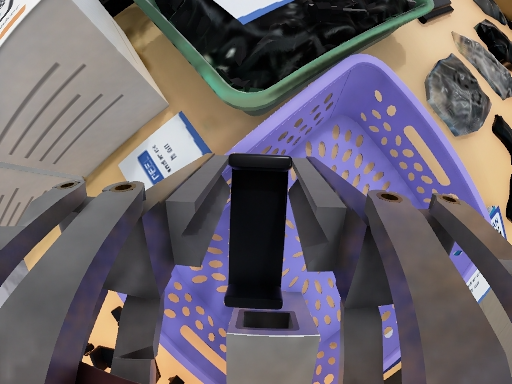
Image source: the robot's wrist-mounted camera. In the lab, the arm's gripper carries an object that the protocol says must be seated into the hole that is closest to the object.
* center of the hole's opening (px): [267, 319]
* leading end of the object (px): [253, 300]
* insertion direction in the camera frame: [-0.04, 1.00, -0.05]
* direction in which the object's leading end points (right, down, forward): [-0.05, 1.00, 0.03]
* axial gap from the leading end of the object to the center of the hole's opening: 19.6 mm
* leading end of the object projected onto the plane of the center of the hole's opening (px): [252, 330]

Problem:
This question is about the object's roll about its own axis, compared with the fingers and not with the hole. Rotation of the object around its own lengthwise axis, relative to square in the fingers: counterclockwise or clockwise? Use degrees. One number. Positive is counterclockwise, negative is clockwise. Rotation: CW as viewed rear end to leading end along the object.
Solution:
+1

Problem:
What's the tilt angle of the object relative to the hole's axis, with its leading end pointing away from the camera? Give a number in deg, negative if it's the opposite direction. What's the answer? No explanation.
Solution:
+5

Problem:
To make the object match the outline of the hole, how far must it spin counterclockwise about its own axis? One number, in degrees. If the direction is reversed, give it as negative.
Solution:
-1

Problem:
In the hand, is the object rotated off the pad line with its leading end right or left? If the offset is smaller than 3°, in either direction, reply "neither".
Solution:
neither

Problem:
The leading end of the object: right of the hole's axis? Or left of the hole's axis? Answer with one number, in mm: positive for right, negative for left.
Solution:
-8.4

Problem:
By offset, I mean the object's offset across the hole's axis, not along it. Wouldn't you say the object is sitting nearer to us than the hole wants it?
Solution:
Yes

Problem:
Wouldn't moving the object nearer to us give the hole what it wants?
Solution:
No
